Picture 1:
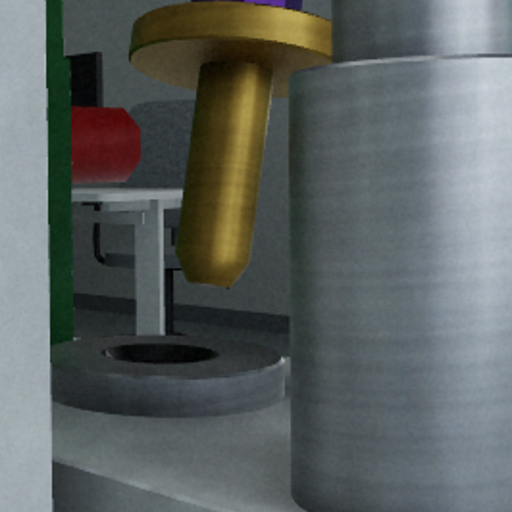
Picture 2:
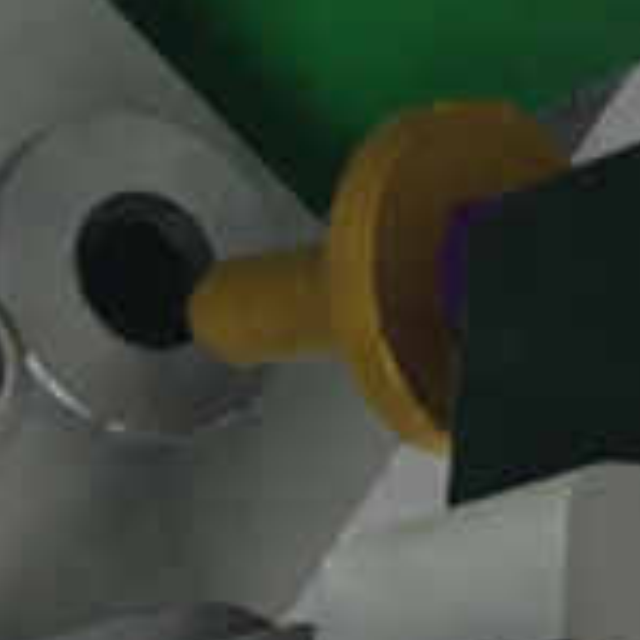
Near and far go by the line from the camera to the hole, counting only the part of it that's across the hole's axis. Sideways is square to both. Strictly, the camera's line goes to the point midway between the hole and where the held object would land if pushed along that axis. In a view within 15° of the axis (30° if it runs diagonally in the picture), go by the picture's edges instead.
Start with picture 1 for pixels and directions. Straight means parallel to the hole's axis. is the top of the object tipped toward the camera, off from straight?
no
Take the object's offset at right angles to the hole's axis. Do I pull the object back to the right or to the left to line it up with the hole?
left
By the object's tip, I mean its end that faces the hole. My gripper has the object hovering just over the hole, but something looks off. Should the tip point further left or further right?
Further right.
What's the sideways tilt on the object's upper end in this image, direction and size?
Right, 8°
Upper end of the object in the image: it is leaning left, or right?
right
